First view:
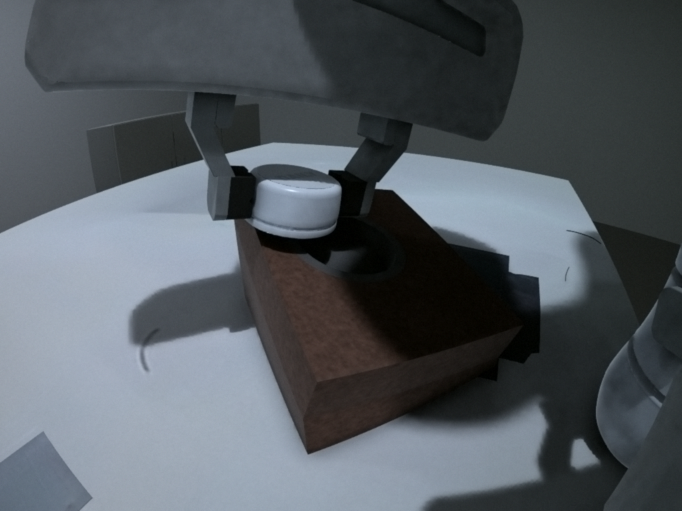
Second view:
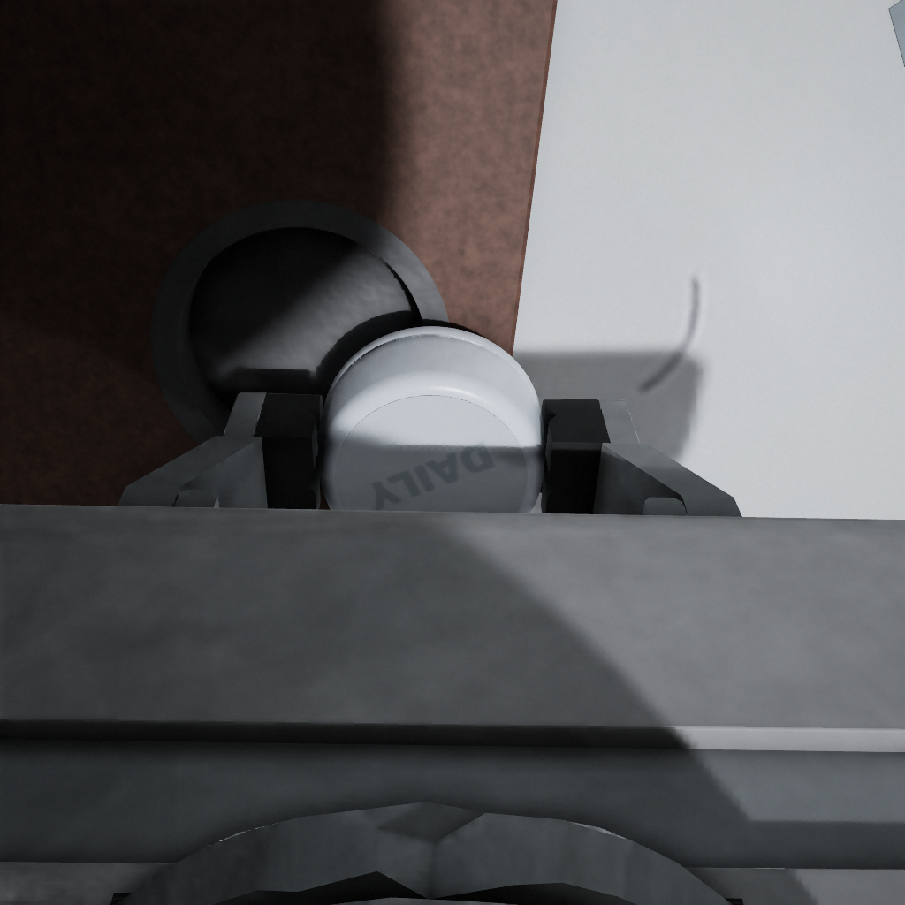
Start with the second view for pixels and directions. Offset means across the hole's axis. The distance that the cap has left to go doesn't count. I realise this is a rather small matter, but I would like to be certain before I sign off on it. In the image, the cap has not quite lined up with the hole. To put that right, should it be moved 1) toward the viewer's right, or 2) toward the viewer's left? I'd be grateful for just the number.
2
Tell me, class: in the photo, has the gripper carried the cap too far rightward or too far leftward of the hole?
It has carried it too far rightward.
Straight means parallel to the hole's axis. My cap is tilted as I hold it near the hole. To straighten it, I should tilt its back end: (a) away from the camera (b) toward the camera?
b
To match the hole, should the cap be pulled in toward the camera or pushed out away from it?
Pulled in
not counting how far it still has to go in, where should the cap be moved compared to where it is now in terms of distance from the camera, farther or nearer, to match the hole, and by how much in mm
nearer, 9.0 mm
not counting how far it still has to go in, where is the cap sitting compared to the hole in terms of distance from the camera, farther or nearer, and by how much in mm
farther, 9.0 mm
